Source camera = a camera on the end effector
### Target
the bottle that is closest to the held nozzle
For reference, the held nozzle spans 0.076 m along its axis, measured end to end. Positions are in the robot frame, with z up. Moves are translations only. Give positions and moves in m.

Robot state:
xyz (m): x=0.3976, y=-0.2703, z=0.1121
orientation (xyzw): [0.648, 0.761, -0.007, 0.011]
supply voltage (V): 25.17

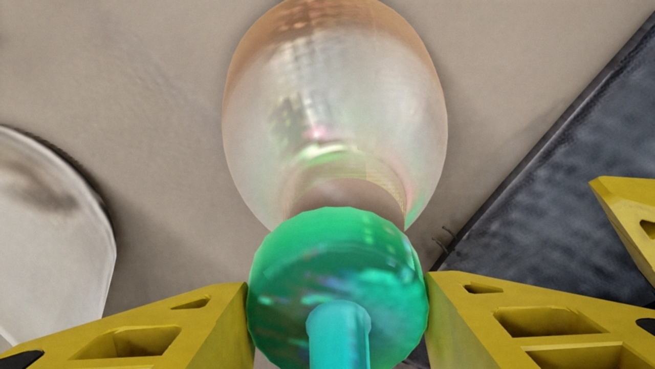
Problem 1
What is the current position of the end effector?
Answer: x=0.3976, y=-0.2703, z=0.1121
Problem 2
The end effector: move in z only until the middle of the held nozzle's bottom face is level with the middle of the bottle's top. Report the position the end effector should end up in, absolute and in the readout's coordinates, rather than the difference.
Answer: x=0.3976, y=-0.2703, z=0.0997
